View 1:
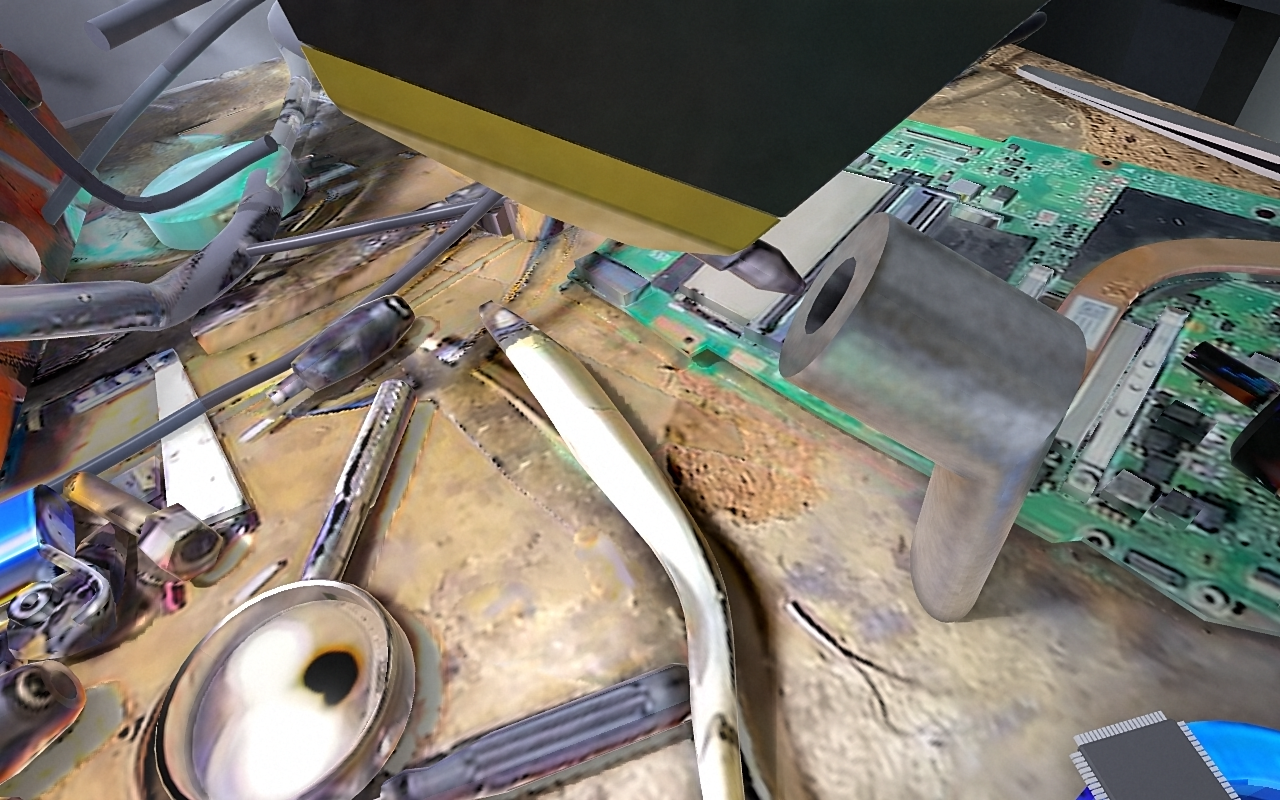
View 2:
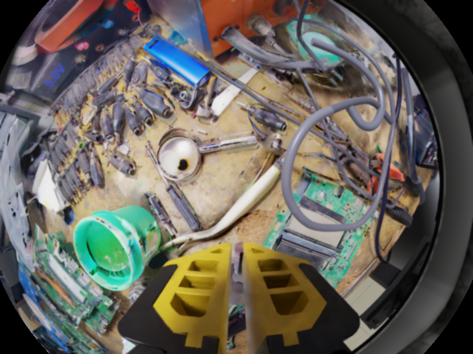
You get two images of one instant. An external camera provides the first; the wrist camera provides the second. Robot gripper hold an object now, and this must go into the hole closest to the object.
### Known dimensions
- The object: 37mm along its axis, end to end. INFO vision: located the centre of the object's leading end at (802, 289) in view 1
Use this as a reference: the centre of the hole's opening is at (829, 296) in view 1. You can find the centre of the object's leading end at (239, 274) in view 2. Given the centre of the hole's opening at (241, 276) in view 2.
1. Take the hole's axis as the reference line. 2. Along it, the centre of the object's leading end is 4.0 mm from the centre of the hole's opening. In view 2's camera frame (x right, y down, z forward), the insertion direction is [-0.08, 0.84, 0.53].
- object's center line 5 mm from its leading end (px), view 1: (771, 271)
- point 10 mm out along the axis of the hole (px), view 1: (766, 260)
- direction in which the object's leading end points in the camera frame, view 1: [0.87, 0.45, 0.19]
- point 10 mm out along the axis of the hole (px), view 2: (242, 270)
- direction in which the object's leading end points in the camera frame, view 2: [-0.02, 0.81, 0.59]
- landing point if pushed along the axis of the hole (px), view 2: (238, 276)
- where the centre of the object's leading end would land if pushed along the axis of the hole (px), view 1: (827, 303)
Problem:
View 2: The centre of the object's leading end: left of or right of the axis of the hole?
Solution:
left
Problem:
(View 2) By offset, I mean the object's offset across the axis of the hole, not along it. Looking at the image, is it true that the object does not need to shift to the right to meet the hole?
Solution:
No
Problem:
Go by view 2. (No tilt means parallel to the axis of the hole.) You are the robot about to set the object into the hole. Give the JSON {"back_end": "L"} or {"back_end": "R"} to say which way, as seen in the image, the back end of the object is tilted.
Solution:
{"back_end": "L"}
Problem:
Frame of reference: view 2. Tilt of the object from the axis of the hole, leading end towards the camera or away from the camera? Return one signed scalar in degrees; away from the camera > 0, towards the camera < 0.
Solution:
5
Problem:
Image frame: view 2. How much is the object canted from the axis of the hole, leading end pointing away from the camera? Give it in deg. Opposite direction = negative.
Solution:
5
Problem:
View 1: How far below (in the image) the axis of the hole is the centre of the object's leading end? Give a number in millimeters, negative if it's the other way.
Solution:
1.0
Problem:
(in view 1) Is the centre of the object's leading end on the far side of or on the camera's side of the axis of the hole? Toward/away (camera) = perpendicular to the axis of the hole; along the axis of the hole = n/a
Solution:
camera's side
